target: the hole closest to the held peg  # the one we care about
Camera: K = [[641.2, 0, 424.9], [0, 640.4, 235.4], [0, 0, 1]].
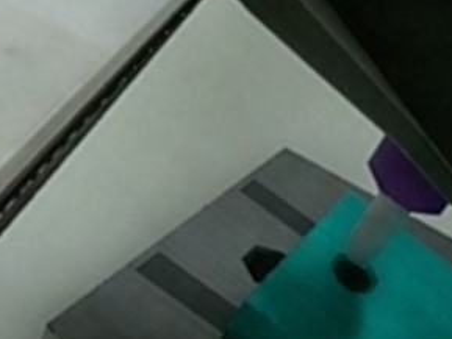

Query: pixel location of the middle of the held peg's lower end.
(356, 257)
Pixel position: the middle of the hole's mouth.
(354, 272)
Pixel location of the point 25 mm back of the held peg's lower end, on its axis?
(411, 178)
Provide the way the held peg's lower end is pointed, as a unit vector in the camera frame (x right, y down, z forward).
[-0.51, 0.66, 0.56]
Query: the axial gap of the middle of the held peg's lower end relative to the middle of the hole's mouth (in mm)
4 mm
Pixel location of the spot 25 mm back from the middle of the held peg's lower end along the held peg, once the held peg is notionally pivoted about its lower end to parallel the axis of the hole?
(412, 179)
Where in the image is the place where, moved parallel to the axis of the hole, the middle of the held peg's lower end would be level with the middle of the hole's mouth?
(348, 268)
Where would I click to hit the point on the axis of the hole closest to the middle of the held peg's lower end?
(362, 262)
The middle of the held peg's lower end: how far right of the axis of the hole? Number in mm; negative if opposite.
-2
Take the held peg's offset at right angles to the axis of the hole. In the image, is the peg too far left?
Yes
